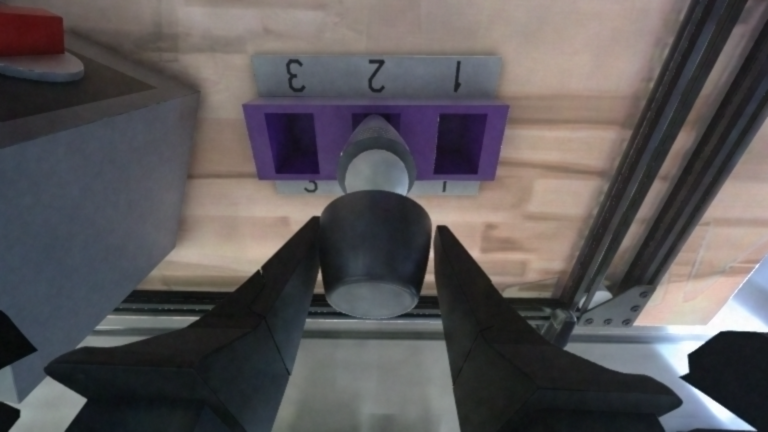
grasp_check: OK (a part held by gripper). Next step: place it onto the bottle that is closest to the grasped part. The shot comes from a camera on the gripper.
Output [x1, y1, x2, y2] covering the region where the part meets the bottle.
[280, 110, 500, 330]
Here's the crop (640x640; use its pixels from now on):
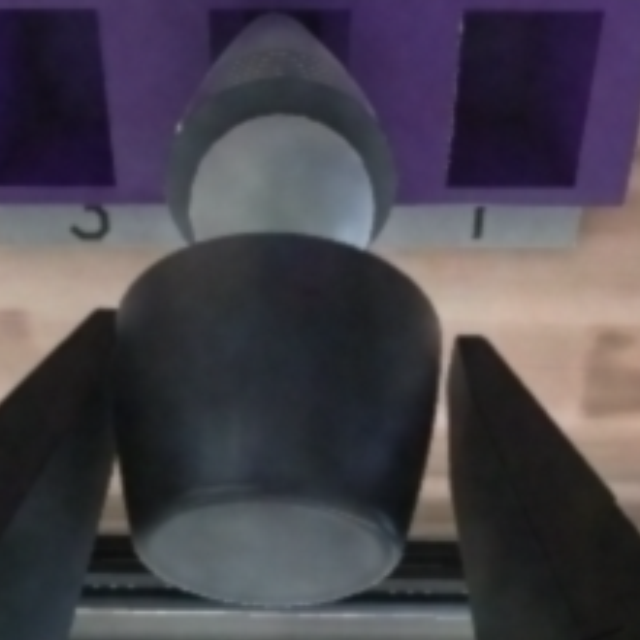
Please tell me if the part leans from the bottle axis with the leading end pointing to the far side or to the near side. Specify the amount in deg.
19 degrees to the near side
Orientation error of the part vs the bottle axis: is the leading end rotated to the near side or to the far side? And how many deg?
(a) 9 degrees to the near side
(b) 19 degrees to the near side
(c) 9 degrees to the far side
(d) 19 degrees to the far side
b
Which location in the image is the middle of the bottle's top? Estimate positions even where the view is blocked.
[280, 250]
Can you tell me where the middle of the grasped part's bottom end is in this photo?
[278, 345]
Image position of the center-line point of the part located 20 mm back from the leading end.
[270, 472]
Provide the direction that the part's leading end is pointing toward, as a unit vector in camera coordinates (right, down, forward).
[0.03, -0.76, 0.65]
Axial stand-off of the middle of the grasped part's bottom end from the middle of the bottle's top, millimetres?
29.1 mm
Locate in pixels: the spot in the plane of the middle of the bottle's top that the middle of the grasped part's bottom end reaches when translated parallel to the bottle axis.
[282, 251]
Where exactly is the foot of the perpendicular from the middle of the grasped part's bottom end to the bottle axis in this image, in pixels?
[277, 344]
